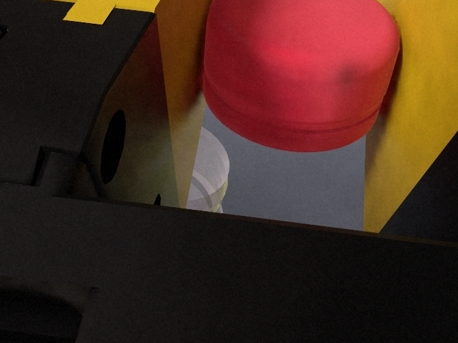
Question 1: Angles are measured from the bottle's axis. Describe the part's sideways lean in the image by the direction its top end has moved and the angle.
Left, 11°
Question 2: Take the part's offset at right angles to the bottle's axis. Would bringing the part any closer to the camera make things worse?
Yes
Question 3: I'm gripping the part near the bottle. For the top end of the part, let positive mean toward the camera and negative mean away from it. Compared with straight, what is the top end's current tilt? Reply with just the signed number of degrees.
4
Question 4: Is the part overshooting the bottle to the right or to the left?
right
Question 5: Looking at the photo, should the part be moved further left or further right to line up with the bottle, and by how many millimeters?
Further left, 18.2 mm
